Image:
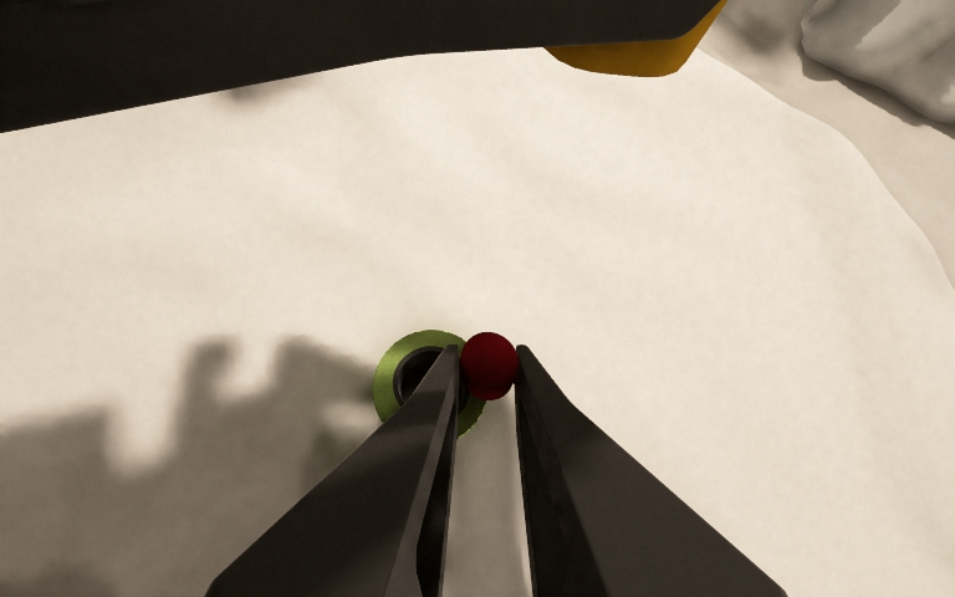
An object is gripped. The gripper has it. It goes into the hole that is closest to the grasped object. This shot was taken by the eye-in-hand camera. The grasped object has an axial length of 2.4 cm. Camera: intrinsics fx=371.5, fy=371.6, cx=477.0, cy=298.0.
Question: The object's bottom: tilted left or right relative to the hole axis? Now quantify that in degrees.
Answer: 2.3° right
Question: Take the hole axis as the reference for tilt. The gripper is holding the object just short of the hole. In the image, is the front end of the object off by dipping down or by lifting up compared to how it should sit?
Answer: up
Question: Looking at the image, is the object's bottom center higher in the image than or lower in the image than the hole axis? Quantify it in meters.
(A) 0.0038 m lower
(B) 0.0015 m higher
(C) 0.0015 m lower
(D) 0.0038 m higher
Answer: D
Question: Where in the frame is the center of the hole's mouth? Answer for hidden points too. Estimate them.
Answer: (431, 384)
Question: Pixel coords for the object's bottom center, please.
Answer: (486, 371)
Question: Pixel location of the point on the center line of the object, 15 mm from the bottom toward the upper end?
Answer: (492, 365)
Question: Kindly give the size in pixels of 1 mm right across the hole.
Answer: 3.2
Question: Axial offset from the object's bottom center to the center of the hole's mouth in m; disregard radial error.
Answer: Hard to tell when looking along the axis: about 0.0000 to 0.0130 m. A side view would settle it.
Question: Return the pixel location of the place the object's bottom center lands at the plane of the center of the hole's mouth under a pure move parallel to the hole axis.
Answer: (485, 373)
